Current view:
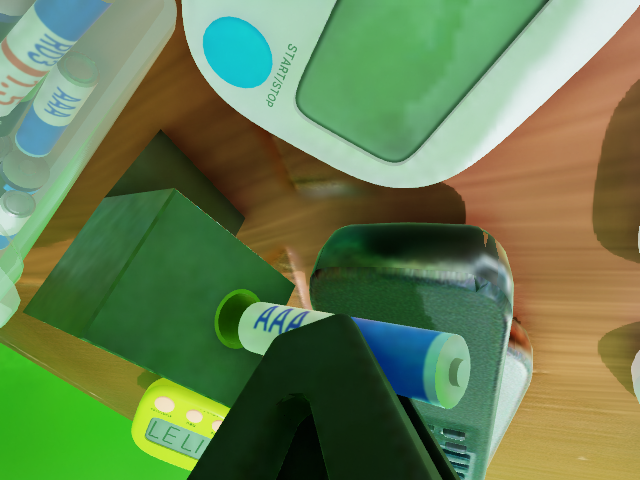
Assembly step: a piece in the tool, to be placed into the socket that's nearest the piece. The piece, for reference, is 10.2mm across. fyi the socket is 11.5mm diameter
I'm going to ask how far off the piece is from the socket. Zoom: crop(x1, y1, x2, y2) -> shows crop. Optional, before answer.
crop(160, 230, 410, 480)
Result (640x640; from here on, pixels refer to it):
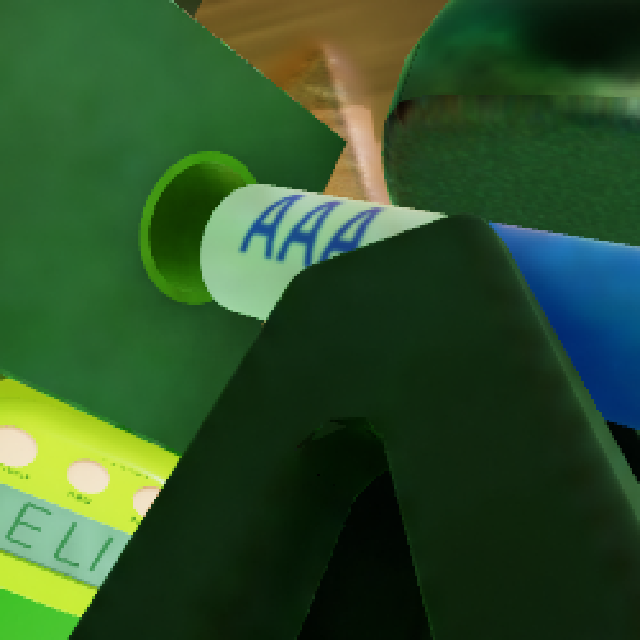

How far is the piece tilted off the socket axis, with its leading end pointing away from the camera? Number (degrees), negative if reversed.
0

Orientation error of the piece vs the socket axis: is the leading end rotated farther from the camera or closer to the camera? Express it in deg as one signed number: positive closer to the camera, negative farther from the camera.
0

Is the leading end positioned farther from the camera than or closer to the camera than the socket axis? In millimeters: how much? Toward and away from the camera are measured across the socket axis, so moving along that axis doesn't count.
closer, 3 mm
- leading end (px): [248, 246]
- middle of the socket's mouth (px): [204, 227]
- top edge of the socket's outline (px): [221, 163]
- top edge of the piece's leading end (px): [263, 184]
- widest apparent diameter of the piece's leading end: 129 px
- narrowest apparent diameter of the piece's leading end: 97 px
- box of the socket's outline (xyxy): [149, 162, 256, 293]
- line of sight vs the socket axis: 37°
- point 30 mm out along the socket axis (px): [458, 282]
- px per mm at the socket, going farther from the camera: 9.0
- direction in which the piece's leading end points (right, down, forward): [-0.73, -0.01, 0.69]
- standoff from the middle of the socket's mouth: 10 mm
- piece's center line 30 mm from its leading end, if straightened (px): [544, 314]
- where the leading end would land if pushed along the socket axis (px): [178, 230]
